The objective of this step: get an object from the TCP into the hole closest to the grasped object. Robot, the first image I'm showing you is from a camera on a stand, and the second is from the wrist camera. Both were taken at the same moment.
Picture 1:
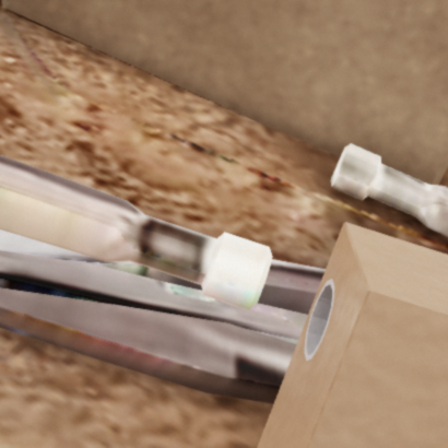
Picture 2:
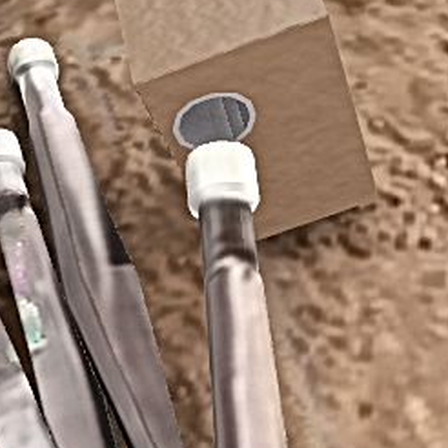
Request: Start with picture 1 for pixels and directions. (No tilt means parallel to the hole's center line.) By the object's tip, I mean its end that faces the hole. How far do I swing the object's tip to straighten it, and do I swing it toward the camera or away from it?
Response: 8°, away from the camera

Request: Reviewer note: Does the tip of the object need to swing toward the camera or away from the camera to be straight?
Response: The tip needs to swing 8° away from the camera.

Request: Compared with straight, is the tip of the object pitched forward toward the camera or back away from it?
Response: The tip is pitched forward toward the camera.

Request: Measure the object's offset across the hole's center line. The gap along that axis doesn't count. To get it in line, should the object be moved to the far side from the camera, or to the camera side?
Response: To the far side from the camera, 1.2 mm.

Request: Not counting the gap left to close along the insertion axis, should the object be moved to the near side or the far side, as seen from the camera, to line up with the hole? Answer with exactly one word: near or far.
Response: far

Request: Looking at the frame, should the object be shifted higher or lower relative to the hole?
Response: Lower

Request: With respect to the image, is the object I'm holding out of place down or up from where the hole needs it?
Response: up
